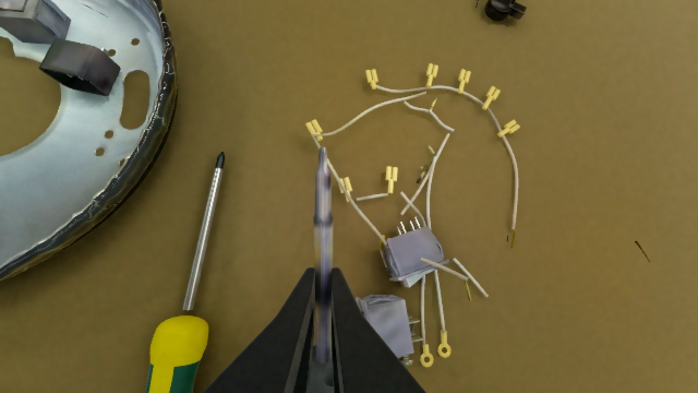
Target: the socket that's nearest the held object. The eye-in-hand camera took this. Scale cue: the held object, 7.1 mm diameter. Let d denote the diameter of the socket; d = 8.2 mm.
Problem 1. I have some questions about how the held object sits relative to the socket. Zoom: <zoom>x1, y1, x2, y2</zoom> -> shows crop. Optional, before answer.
<zoom>270, 283, 380, 393</zoom>
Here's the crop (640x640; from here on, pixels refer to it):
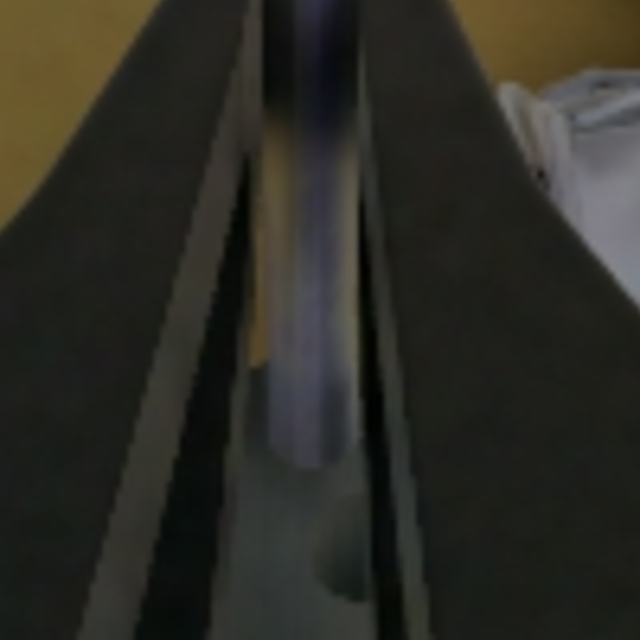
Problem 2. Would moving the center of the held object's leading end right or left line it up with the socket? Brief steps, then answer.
Leading end at (314, 435), socket at (365, 545)
Gap along the axis ≈ 0.4 mm
Pushed straight in, it lands at (314, 439)
Its miss has a component of 54.1 px left
Scale that way ≈ 13.55 px/mm
Offset = 54.1 / 13.55 = 4.0 mm
Answer: Right
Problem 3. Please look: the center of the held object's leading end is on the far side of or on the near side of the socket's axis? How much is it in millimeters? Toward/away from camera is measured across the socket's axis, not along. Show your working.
Leading end at (314, 435), socket at (365, 545)
Gap along the axis ≈ 0.4 mm
Pushed straight in, it lands at (314, 439)
Its miss has a component of 107.0 px to the far side
Scale that way ≈ 12.64 px/mm
Offset = 107.0 / 12.64 = 8.5 mm
Answer: Far side, 8.5 mm
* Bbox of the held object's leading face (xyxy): [267, 394, 360, 478]
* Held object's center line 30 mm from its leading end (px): (312, 122)
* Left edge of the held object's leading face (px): (267, 436)
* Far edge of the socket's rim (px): (366, 491)
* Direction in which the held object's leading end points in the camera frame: [-0.03, 0.94, 0.34]
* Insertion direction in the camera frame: [-0.04, 0.94, 0.34]
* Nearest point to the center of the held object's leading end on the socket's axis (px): (366, 541)
